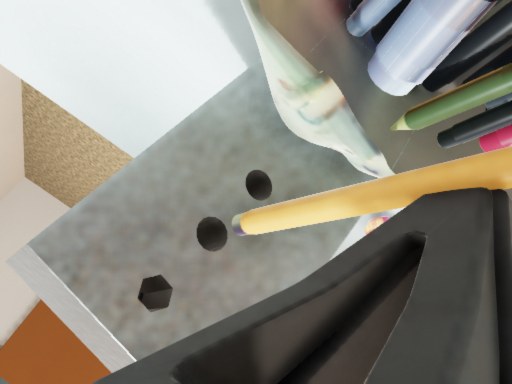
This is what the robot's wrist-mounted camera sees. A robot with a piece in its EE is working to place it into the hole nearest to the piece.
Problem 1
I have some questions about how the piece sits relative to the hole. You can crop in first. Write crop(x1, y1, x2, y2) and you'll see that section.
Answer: crop(150, 130, 310, 290)
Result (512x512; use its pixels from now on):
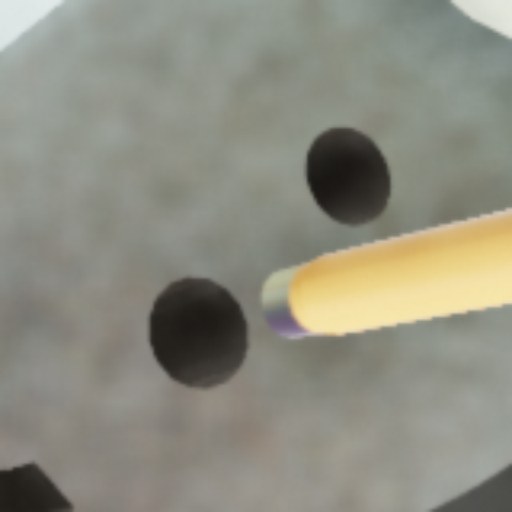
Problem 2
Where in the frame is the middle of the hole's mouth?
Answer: [199, 332]
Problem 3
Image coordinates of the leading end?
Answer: [281, 305]
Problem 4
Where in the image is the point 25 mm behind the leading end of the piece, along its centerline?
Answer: [458, 267]
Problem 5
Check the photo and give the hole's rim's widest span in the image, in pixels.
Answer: 115 px
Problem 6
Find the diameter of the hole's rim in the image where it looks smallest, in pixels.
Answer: 97 px
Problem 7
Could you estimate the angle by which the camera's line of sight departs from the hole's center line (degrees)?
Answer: 31°
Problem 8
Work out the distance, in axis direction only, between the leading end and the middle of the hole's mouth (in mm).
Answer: 17.6 mm
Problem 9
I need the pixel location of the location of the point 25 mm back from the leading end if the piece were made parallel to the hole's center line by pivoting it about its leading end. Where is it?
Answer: [436, 251]
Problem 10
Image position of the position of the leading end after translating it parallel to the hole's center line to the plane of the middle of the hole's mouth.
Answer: [193, 335]
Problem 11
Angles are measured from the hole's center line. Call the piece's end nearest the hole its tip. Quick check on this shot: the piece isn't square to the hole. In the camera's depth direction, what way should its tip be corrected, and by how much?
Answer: Away from the camera, 4°
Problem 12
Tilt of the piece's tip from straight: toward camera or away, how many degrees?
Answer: Toward, 4°
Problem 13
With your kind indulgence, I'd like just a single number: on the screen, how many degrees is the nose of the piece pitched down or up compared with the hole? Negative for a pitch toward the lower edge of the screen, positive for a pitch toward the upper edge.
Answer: +4°
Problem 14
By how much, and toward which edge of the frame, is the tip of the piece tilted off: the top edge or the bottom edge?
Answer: 4° toward the top edge
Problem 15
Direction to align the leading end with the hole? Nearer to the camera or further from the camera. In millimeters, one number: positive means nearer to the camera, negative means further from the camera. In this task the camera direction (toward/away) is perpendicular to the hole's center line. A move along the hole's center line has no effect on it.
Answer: -0.8
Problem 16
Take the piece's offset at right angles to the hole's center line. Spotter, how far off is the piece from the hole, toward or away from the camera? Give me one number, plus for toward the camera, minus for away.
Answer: +0.8 mm
